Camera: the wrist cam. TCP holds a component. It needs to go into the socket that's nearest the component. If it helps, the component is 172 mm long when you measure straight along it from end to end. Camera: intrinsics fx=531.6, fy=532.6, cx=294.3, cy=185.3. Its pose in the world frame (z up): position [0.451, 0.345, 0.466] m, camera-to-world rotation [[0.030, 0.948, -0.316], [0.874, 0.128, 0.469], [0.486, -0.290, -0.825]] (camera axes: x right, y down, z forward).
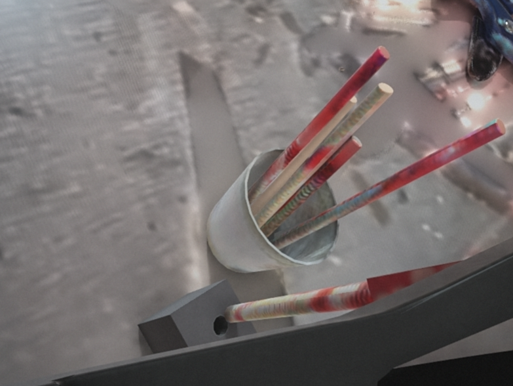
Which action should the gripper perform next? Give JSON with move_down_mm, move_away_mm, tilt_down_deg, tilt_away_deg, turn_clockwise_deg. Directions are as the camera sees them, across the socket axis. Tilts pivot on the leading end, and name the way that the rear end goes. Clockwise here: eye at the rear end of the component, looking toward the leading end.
{"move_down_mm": 3.0, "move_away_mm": -3.8, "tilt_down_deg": -2, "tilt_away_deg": 2, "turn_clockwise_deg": 0}

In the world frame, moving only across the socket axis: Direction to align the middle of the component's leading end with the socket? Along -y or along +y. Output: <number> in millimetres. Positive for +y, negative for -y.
-3.1

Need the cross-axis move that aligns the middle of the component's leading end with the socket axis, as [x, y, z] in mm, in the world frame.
[3.7, -3.1, 0.0]

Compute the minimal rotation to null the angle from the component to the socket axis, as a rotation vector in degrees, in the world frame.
[-2, -2, 0]

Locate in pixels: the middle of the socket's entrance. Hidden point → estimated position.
(220, 325)

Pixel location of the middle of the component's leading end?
(229, 314)

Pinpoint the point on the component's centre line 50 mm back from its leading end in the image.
(297, 304)

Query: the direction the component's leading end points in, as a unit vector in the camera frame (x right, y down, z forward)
[-0.46, 0.26, 0.85]

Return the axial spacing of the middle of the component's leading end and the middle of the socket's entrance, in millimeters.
0.7 mm

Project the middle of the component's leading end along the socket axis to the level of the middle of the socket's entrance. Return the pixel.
(229, 314)

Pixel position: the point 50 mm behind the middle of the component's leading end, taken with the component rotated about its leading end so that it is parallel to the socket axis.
(303, 296)

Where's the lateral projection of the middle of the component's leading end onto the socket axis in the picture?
(221, 325)

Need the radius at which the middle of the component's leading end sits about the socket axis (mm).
4.8 mm
